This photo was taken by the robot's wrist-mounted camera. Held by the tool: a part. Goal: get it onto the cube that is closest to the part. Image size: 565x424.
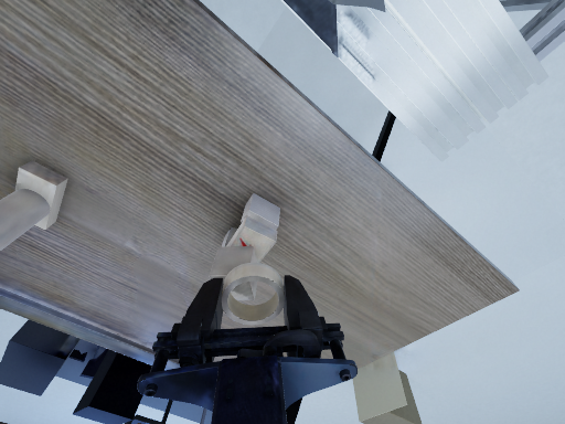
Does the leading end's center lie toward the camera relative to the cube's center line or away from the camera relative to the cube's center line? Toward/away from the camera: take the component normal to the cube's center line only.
toward
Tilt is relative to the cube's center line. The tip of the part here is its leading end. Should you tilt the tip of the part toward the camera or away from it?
toward
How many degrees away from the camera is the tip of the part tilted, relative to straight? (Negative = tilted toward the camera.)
12°
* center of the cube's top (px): (232, 288)
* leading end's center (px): (253, 286)
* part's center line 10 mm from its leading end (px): (253, 296)
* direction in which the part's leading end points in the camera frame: [-0.09, -0.39, 0.91]
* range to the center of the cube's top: 21.4 cm
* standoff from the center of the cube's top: 5 mm
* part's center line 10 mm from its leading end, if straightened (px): (251, 298)
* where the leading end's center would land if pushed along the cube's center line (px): (254, 281)
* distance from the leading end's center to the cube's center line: 19 mm
